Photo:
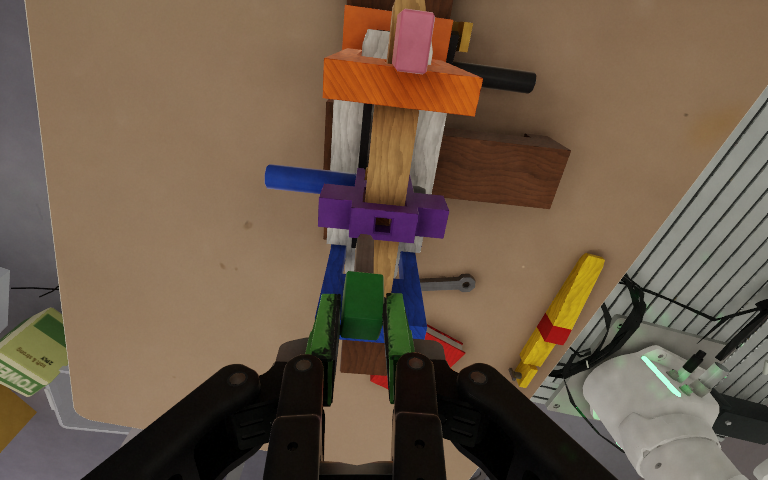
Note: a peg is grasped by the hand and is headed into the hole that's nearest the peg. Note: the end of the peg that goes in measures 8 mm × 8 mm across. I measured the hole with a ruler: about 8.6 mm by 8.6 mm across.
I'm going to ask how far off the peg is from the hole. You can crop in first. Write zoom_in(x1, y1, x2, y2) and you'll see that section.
zoom_in(300, 180, 420, 300)
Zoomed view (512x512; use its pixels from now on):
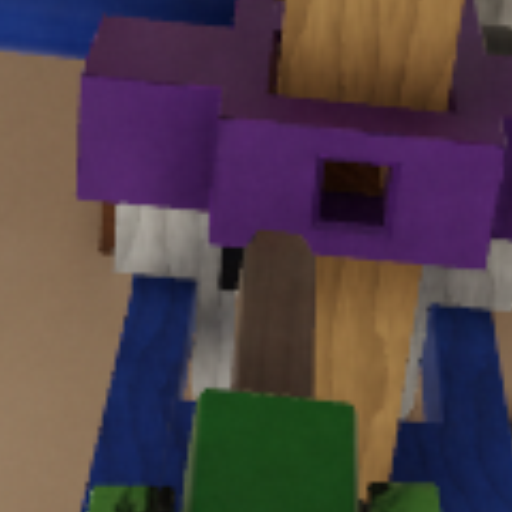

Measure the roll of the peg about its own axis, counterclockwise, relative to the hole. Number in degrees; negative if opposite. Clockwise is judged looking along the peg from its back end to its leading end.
-3

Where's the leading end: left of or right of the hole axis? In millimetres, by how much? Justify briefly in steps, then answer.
Leading end at (276, 246), hole at (355, 196)
Gap along the axis ≈ 18.8 mm
Pushed straight in, it lands at (282, 174)
Its miss has a component of 73.4 px left
Scale that way ≈ 7.99 px/mm
Offset = 73.4 / 7.99 = 9.2 mm
Answer: left, 9.2 mm

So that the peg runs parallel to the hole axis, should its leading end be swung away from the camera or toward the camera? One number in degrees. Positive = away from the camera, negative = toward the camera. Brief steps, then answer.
Leading end at (276, 246)
30 mm back along its center line: (269, 451)
If it were straight, that would be at (266, 392)
The difference has a component of 65.0 px away from the camera
At about 8.29 px/mm, that's 65.0 / 8.29 = 7.8 mm
Its back end leans asin(7.8 / 30) = 15° that way, so its leading end points toward the camera
Answer: 15

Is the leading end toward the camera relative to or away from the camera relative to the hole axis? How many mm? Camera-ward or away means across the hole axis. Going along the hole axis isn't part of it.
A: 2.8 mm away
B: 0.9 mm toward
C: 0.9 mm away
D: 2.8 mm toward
D

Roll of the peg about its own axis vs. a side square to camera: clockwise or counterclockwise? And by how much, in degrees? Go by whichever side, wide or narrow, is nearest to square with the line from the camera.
clockwise, 6°

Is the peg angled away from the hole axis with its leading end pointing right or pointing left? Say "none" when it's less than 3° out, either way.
none

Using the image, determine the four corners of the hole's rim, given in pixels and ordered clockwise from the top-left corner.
(321, 159), (396, 166), (387, 232), (314, 225)

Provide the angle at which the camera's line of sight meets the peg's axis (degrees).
44°

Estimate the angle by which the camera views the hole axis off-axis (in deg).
27°
